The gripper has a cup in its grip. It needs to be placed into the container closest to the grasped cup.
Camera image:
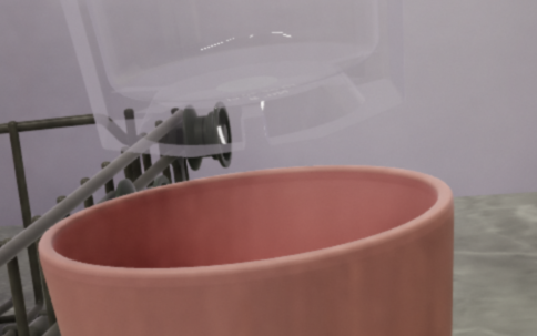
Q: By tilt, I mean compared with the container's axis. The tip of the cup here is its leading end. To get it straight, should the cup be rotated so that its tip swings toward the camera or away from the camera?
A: Toward the camera

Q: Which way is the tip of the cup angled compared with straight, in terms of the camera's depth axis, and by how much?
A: Away from the camera, 3°

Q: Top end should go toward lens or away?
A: away

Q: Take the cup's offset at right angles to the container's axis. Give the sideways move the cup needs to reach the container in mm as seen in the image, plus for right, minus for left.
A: -4 mm

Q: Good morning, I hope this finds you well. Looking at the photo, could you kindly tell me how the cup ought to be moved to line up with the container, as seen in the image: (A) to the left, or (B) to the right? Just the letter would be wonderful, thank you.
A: A

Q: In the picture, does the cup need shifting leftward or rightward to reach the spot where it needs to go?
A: It needs shifting leftward.

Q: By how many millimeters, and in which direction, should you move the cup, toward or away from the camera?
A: 2 mm away from the camera
